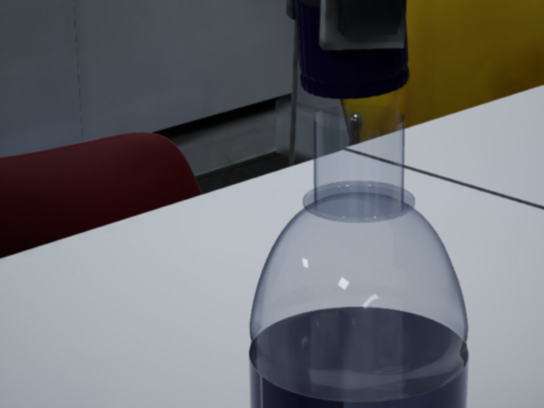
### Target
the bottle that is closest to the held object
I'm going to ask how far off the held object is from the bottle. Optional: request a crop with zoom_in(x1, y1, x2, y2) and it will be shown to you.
zoom_in(200, 0, 490, 290)
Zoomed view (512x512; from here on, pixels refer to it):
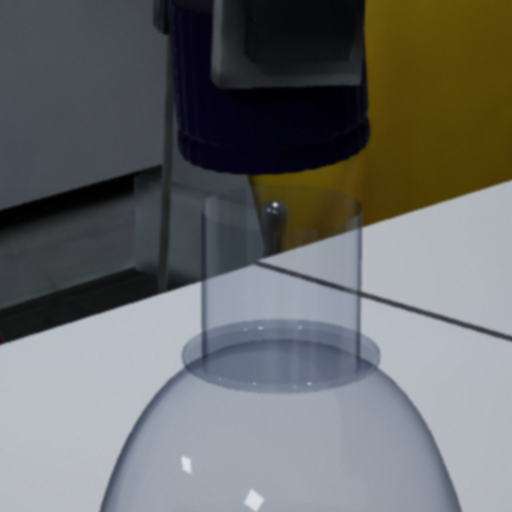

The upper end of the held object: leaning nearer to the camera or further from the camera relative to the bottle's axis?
Nearer

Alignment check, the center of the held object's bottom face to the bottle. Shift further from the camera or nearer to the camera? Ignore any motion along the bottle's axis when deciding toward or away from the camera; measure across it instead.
Nearer

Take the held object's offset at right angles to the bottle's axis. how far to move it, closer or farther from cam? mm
closer, 9.3 mm

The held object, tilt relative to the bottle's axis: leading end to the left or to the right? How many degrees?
Right, 4°

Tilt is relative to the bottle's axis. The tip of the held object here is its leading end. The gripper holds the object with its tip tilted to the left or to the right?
The tip is tilted to the right.
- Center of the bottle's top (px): x=280, y=350
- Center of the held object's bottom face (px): x=274, y=146
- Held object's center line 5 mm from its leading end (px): x=272, y=115
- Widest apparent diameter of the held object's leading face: 192 px
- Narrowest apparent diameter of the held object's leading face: 59 px
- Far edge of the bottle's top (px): x=280, y=317
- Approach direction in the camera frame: [0.02, 0.94, 0.34]
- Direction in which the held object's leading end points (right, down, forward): [0.08, 0.92, 0.38]
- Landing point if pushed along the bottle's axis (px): x=273, y=331
